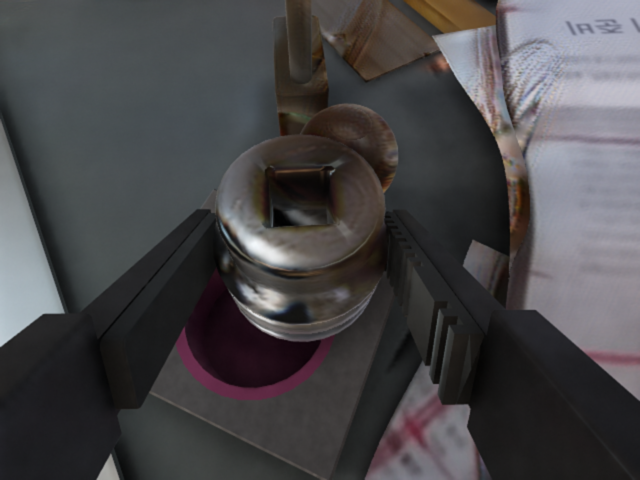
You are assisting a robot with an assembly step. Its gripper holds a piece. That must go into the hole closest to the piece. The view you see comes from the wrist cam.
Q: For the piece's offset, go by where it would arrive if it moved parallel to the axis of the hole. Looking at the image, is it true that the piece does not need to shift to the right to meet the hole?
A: Yes

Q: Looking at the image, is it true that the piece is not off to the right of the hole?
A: No

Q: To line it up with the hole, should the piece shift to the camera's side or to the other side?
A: the camera's side
